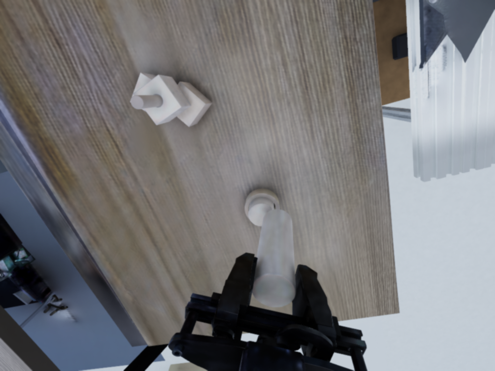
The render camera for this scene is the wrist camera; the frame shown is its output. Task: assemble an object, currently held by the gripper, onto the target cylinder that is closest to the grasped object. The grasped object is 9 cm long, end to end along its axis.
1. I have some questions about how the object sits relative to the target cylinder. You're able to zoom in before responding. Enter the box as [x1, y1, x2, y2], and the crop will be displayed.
[210, 160, 350, 300]
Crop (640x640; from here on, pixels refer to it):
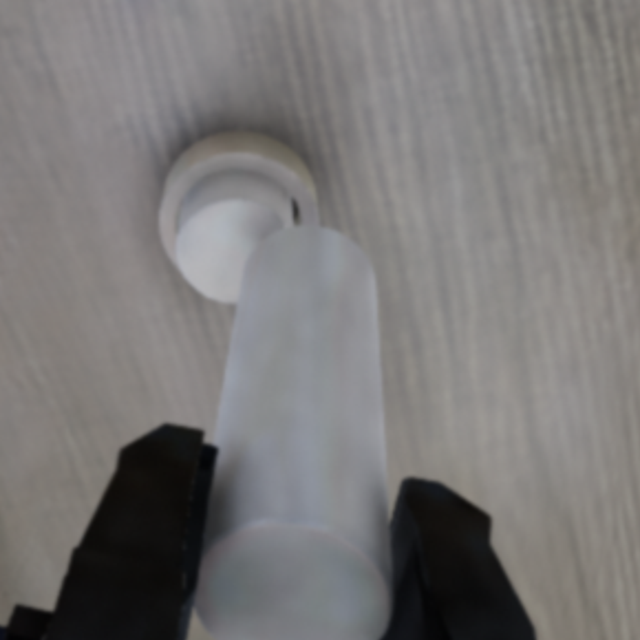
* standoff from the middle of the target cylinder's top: 0.019 m
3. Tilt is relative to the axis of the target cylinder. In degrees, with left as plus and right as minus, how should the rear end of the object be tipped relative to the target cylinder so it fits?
-4°
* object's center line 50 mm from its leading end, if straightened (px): (320, 426)
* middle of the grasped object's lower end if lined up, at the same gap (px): (233, 293)
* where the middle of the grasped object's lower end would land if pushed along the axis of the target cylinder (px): (304, 244)
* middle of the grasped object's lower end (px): (308, 283)
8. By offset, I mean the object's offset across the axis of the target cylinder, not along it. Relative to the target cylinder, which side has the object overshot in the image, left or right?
Right
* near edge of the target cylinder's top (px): (233, 199)
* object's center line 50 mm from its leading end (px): (300, 426)
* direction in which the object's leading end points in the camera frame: [0.15, -0.37, 0.92]
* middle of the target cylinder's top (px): (235, 253)
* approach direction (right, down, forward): [0.08, -0.37, 0.93]
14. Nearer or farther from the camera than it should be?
nearer
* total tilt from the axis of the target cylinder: 4°
